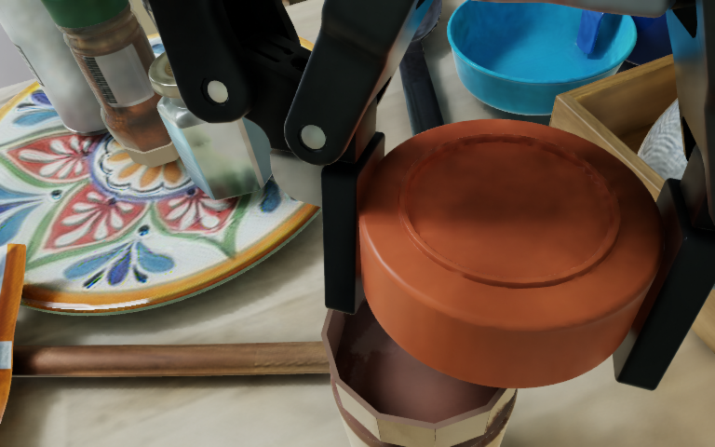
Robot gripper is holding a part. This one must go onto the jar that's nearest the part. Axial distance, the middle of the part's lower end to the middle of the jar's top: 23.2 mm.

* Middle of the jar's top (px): [421, 325]
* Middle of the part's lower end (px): [492, 266]
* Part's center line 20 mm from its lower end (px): [504, 201]
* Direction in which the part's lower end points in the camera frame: [0.07, 0.68, 0.73]
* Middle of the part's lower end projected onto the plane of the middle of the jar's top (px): [483, 318]
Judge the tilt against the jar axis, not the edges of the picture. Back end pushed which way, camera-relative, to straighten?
Toward the camera.
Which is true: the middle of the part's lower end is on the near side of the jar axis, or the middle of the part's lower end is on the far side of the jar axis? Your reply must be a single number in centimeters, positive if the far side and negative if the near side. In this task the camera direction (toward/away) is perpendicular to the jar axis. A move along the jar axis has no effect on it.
+0.42
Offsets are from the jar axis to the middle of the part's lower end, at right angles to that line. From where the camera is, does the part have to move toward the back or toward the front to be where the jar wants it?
front
